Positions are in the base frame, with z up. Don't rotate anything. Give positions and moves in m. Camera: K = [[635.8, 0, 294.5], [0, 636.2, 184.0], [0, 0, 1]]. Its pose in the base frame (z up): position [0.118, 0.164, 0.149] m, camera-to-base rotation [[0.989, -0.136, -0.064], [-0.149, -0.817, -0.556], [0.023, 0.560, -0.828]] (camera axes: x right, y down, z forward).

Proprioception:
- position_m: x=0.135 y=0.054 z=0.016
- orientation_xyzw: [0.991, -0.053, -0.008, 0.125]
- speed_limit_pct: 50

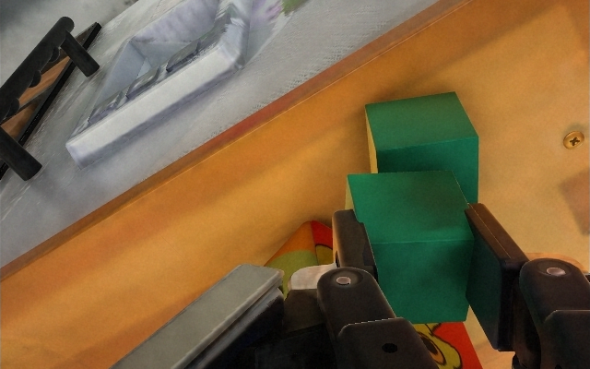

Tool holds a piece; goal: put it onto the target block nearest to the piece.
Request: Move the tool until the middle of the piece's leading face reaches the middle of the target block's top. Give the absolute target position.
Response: x=0.146 y=0.056 z=0.008
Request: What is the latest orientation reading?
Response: [0.991, -0.053, -0.008, 0.125]
